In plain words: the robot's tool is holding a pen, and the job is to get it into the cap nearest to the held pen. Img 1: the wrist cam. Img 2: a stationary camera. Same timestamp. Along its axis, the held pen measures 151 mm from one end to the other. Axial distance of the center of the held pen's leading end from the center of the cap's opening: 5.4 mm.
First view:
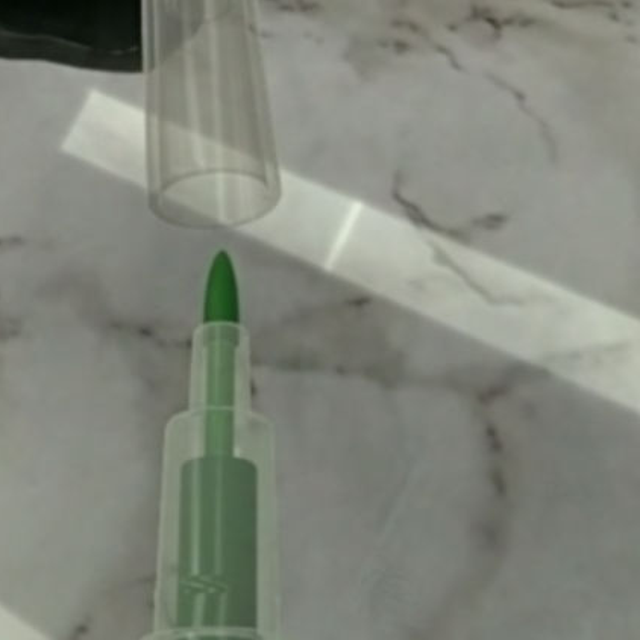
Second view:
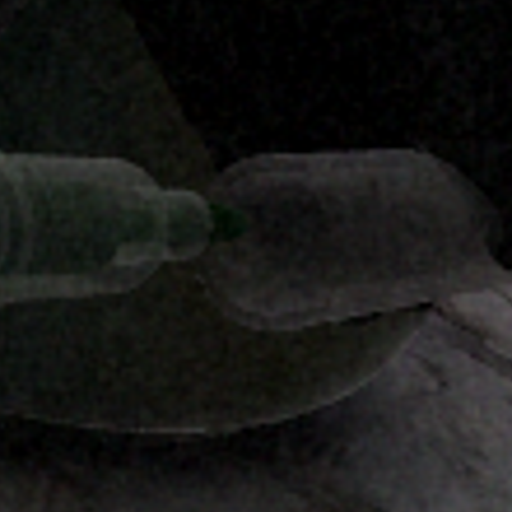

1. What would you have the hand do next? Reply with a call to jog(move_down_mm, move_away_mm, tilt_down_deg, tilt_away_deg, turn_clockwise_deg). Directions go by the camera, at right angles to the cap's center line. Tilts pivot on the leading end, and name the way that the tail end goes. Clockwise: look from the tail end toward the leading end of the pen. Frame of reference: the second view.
jog(1.3, 1.8, 3, -4, 0)
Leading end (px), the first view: (222, 250)
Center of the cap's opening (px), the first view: (214, 200)
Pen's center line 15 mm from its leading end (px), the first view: (219, 452)
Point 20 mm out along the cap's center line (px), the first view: (235, 455)
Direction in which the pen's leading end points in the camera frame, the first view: [0.00, -0.84, 0.54]
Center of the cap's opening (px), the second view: (267, 243)
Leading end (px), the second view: (247, 223)
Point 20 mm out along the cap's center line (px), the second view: (92, 266)
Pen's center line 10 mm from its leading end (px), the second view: (148, 225)
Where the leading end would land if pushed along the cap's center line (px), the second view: (291, 218)
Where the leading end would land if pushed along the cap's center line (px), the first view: (217, 186)
